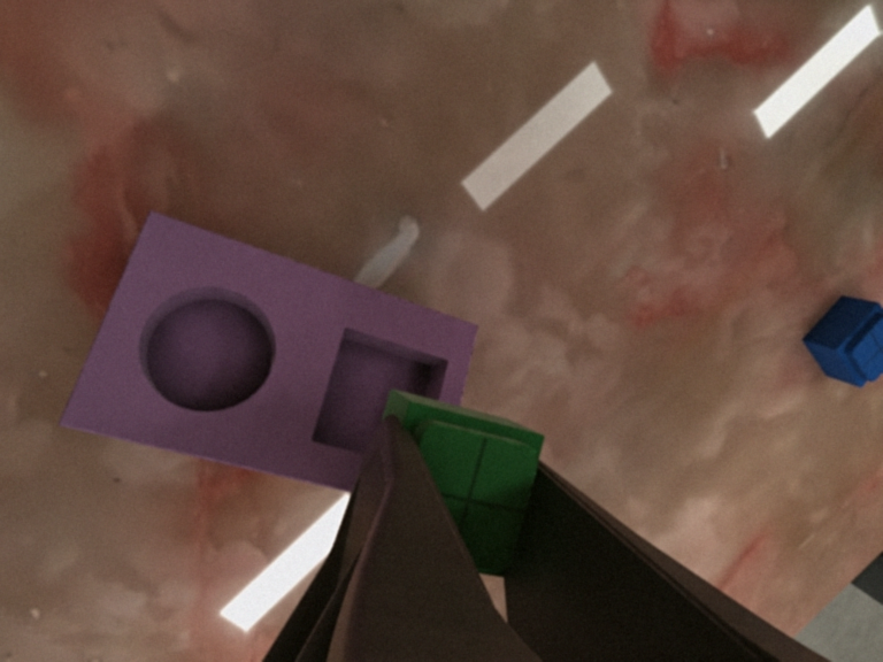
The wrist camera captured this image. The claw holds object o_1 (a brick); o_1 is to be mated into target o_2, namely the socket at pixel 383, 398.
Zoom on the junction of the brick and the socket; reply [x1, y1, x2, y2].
[190, 202, 650, 662]
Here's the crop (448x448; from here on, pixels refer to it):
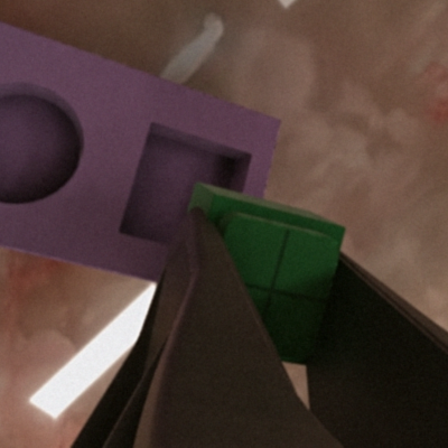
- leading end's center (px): [238, 259]
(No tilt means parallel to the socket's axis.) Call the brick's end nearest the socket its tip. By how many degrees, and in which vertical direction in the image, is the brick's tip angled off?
12° up
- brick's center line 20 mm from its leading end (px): [264, 284]
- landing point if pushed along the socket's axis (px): [209, 254]
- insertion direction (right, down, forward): [-0.36, 0.18, 0.92]
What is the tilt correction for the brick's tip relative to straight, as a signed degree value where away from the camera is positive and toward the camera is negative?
-4°
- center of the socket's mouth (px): [189, 190]
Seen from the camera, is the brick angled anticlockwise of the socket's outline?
Yes
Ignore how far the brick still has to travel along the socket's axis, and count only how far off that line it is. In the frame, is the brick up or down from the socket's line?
It's down from the line in the frame.
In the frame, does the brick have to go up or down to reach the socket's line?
It has to go up in the frame.
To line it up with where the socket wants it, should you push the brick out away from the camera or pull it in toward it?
Pull in
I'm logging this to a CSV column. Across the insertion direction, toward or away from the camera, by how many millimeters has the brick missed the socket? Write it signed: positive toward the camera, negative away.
-6
